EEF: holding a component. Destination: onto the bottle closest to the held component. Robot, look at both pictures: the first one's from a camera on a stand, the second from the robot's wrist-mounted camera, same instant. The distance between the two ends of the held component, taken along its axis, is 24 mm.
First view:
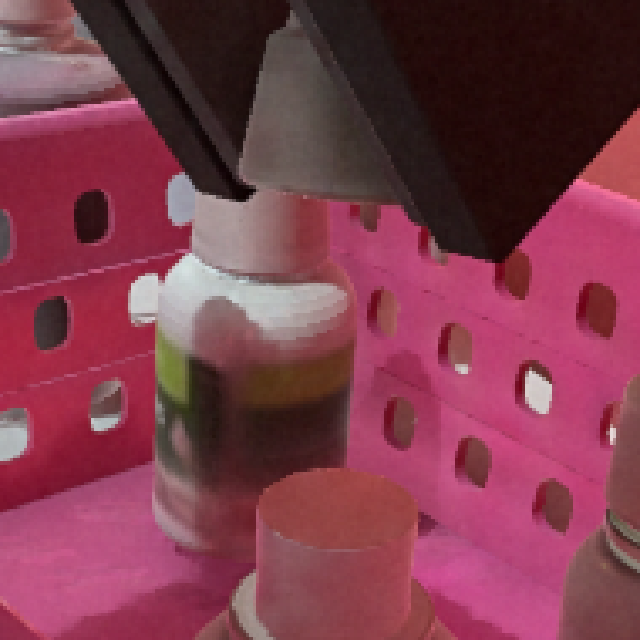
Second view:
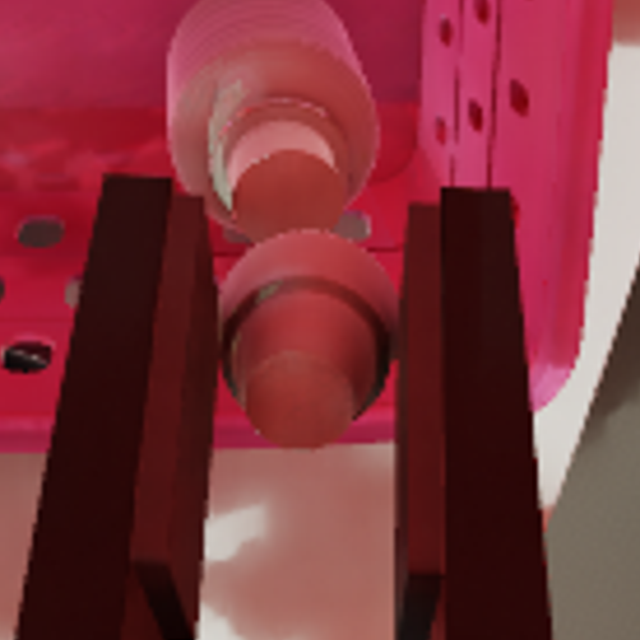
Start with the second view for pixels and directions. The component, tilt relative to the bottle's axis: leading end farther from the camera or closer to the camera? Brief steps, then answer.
Leading end at (309, 317)
20 mm back along its center line: (301, 386)
If it were straight, that would be at (331, 421)
The difference has a component of 36.4 px closer to the camera
At about 8.75 px/mm, that's 36.4 / 8.75 = 4.2 mm
Its back end leans asin(4.2 / 20) = 12° that way, so its leading end points farther from the camera
Answer: Farther
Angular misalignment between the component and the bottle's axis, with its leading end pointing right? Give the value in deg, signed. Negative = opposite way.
6
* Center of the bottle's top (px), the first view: (339, 506)
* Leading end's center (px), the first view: (356, 192)
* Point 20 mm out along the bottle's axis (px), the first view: (351, 301)
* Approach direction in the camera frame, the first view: [-0.09, 0.94, 0.34]
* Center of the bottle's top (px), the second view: (288, 201)
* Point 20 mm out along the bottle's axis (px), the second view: (303, 275)
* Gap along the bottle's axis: 29.7 mm
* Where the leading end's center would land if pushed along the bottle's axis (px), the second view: (285, 201)
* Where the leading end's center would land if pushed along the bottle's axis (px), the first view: (337, 504)
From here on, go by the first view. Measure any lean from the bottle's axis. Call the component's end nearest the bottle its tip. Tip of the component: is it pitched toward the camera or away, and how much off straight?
Toward, 13°
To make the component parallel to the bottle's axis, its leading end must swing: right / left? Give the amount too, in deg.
Right, 3°
